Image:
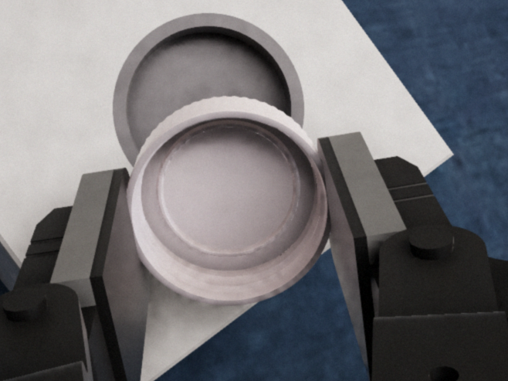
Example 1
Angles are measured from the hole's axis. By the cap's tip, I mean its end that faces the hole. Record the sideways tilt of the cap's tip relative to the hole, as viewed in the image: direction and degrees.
Right, 3°
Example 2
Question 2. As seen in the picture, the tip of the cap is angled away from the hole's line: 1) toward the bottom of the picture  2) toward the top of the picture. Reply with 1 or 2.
2
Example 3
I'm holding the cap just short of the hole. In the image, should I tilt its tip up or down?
Down
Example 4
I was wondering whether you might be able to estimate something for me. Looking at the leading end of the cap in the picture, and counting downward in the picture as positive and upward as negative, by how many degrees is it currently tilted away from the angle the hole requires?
-21°
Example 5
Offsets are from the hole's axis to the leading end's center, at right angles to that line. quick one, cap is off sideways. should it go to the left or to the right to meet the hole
to the left
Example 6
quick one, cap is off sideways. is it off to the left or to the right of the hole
to the right
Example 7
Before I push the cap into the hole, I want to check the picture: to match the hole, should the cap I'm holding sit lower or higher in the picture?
higher
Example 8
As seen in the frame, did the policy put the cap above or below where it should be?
Below
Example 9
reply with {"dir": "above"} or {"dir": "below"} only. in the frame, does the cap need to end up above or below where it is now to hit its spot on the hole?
{"dir": "above"}
